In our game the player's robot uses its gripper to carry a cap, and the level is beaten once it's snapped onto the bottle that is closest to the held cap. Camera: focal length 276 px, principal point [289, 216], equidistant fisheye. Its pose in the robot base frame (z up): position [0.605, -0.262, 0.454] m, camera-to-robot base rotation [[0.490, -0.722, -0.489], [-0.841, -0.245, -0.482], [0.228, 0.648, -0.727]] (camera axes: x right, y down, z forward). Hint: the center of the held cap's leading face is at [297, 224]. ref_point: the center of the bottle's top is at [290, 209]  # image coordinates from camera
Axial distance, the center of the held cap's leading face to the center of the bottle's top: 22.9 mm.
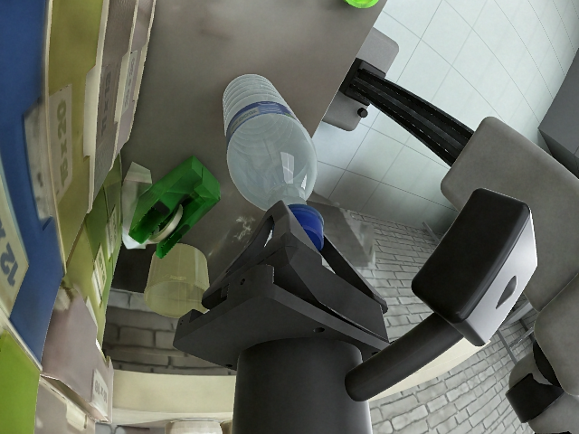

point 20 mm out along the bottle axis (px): [297, 227]
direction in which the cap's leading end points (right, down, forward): [0.04, -0.65, 0.76]
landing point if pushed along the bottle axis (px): [290, 203]
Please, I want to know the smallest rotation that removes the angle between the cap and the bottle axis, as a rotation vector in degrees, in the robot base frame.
[14, 7, 0]
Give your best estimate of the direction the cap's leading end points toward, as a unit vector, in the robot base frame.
[0.12, -0.24, -0.96]
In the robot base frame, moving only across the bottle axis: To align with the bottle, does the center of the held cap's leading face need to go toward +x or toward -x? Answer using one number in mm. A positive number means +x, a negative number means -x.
-5
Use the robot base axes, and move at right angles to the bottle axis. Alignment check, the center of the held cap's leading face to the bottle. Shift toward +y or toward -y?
-y
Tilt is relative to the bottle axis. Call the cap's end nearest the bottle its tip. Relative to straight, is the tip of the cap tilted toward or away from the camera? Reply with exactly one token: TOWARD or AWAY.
AWAY
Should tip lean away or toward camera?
toward
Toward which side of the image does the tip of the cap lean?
Right
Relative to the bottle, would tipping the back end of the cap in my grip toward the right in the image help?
Yes
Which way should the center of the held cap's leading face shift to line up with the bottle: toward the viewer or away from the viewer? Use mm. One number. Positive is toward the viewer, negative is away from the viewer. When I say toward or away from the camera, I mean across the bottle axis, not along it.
-6
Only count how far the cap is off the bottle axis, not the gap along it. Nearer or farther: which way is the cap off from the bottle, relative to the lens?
Nearer
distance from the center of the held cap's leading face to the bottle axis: 6 mm
